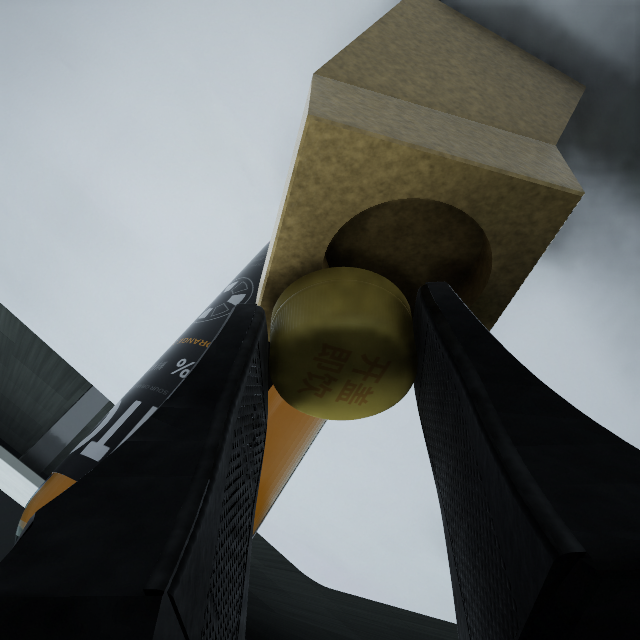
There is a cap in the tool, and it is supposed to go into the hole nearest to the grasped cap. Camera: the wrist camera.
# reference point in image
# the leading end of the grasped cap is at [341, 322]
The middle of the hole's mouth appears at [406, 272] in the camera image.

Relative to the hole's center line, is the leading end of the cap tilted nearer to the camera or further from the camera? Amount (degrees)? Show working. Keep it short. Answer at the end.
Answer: If it were straight, the cap would be seen about 43° from end-on
It's seen about 42° from end-on
Its back end leans 43 - 42 = 1° nearer to the camera, so its leading end points further from the camera
Answer: further, 1°
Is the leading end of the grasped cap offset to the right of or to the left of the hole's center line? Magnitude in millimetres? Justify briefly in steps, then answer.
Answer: Leading end at [341, 322], hole at [406, 272]
Gap along the axis ≈ 1.0 mm
Pushed straight in, it lands at [341, 319]
Its miss has a component of 67.0 px to the left
Scale that way ≈ 4.64 px/mm
Offset = 67.0 / 4.64 = 14.4 mm
Answer: left, 14.4 mm
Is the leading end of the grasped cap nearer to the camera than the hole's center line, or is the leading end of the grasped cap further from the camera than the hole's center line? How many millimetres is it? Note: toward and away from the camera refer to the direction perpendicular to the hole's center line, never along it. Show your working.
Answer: Leading end at [341, 322], hole at [406, 272]
Gap along the axis ≈ 1.0 mm
Pushed straight in, it lands at [341, 319]
Its miss has a component of 43.8 px further from the camera
Scale that way ≈ 3.51 px/mm
Offset = 43.8 / 3.51 = 12.5 mm
Answer: further, 12.5 mm
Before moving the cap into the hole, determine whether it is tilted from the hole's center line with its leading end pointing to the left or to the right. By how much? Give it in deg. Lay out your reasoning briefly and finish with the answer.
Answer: Leading end at [341, 322]
10 mm back along its center line: [342, 354]
If it were straight, that would be at [340, 355]
The difference has a component of 2.1 px to the right
At about 4.74 px/mm, that's 2.1 / 4.74 = 0.4 mm
Its back end leans asin(0.4 / 10) = 2° that way, so its leading end points to the left
Answer: left, 2°
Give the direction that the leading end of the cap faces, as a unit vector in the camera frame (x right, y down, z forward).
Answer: [0.00, -0.66, 0.75]
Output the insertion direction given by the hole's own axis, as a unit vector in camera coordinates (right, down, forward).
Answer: [0.04, -0.68, 0.73]
